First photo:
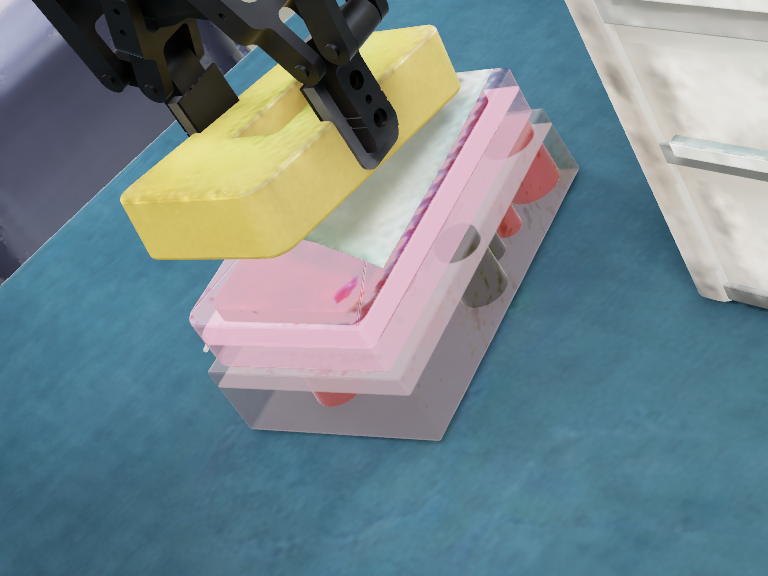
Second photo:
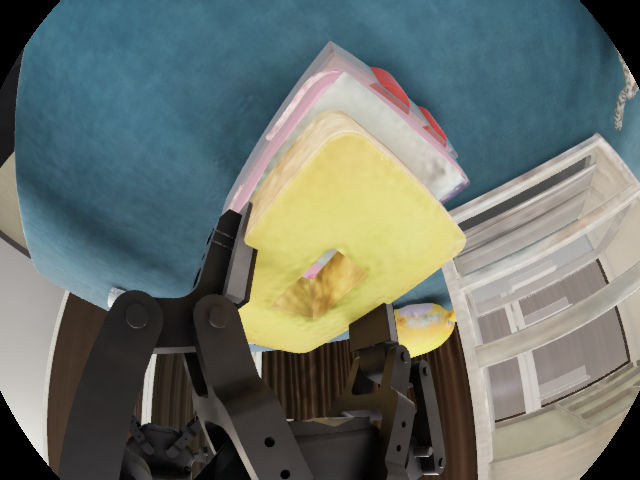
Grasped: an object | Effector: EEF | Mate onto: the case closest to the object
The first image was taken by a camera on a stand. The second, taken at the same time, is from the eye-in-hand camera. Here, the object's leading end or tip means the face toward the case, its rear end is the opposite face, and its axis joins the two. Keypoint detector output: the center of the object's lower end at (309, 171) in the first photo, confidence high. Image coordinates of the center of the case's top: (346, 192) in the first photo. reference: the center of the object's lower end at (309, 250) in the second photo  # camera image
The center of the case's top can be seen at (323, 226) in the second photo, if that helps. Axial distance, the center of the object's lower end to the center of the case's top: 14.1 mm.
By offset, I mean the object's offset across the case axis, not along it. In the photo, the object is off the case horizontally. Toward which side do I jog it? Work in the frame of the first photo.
The right side

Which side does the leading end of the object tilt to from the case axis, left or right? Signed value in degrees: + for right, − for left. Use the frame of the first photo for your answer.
-6

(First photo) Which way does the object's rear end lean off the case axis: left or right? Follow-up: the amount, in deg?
Right, 6°

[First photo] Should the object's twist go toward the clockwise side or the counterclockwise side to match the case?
counterclockwise

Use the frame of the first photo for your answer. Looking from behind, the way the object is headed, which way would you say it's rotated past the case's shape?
Clockwise.

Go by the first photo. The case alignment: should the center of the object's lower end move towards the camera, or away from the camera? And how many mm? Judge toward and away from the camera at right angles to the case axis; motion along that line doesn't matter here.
Towards, 2.6 mm

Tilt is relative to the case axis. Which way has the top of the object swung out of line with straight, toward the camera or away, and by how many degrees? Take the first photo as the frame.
Away from the camera, 10°

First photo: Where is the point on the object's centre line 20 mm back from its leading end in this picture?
(285, 121)

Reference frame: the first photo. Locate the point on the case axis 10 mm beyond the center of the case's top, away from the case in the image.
(333, 172)

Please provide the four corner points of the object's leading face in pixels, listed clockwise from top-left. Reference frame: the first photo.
(142, 262), (330, 97), (470, 82), (283, 260)

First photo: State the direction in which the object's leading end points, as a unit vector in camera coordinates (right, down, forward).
[0.40, 0.82, 0.42]

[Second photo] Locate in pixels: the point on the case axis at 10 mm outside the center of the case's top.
(324, 243)

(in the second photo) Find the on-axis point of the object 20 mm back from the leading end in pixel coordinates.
(313, 285)

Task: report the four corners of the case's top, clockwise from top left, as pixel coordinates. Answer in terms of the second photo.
(340, 65), (472, 185), (317, 289), (211, 260)

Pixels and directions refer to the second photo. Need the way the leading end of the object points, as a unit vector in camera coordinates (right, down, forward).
[-0.11, -0.68, 0.73]

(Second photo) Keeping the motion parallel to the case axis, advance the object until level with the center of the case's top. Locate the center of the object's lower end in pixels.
(308, 225)

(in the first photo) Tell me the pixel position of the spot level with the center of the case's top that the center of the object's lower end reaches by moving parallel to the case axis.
(328, 200)

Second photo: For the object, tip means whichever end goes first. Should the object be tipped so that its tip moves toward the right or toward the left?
Its tip should move toward the right.

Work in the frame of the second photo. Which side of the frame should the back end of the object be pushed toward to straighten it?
Left

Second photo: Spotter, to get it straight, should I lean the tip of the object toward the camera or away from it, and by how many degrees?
Toward the camera, 11°
